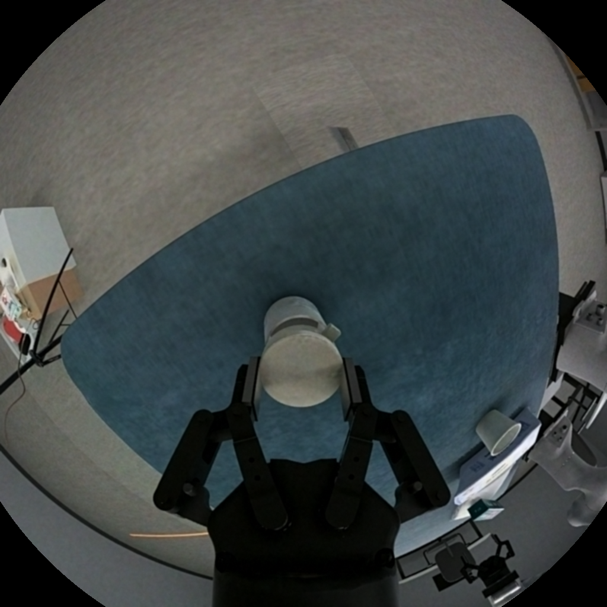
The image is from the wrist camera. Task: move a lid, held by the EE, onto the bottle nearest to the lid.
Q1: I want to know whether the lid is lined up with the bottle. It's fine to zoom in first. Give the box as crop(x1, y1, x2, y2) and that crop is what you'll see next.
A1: crop(250, 280, 370, 400)
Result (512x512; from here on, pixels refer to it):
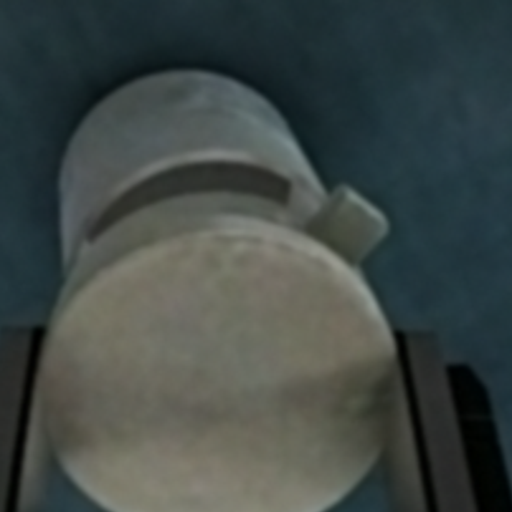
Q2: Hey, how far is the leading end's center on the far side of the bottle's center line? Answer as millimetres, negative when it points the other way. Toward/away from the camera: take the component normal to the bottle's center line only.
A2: 7
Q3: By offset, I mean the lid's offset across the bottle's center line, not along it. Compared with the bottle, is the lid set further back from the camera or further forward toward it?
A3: Further back
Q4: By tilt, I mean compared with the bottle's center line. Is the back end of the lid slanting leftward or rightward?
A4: It slants leftward.
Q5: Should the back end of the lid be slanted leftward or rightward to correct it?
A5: It should be slanted rightward.
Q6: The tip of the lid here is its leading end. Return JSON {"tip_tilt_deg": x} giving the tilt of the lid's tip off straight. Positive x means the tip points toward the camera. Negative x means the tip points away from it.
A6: {"tip_tilt_deg": -5}
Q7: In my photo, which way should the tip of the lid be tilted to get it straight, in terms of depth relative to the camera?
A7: Toward the camera
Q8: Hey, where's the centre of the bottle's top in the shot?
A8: (210, 285)
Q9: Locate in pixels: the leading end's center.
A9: (215, 342)
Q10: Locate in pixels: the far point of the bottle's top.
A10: (243, 400)
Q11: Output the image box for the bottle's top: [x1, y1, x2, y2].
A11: [63, 149, 352, 406]
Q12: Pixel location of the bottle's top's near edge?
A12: (174, 154)
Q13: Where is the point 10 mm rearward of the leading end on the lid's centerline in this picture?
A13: (217, 372)
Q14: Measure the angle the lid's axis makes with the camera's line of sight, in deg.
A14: 28
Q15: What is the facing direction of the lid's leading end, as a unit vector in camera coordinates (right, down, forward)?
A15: [-0.03, -0.25, 0.97]
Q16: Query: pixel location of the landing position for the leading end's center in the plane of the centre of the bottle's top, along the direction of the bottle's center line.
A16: (210, 324)
